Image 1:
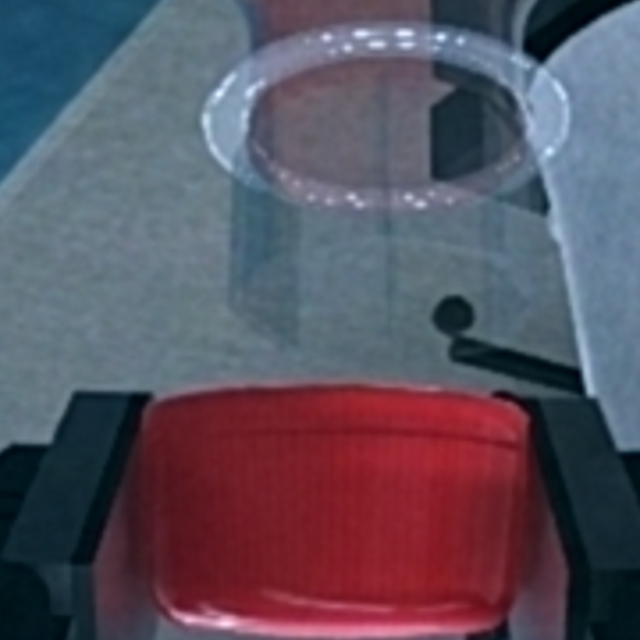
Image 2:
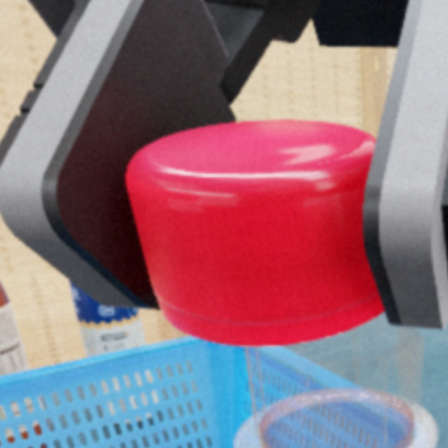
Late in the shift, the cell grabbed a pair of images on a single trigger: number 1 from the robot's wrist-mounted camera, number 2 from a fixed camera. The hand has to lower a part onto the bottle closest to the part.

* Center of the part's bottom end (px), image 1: (335, 413)
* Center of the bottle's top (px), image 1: (388, 306)
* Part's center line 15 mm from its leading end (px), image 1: (333, 595)
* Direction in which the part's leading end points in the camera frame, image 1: [0.00, -0.96, 0.28]
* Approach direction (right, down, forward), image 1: [-0.01, -0.87, 0.49]
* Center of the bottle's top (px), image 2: (333, 331)
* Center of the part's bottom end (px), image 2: (289, 283)
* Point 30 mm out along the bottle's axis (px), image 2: (320, 101)
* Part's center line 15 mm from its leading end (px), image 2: (266, 168)
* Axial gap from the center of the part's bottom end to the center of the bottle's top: 8 mm
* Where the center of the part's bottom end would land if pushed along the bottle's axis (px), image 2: (294, 338)
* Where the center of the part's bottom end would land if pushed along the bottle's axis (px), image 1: (335, 326)

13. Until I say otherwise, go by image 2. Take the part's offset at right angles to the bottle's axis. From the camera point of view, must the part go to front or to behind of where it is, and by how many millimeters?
To behind, 2 mm

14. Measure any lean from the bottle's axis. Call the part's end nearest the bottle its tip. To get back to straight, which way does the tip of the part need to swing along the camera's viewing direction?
Toward the camera

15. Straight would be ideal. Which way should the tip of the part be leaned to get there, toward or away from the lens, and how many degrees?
Toward the lens, 12°

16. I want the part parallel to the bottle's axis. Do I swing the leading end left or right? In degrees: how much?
Left, 5°

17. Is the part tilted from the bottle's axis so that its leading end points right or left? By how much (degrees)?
Right, 5°

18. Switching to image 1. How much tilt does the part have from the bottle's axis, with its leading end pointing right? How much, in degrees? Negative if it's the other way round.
1
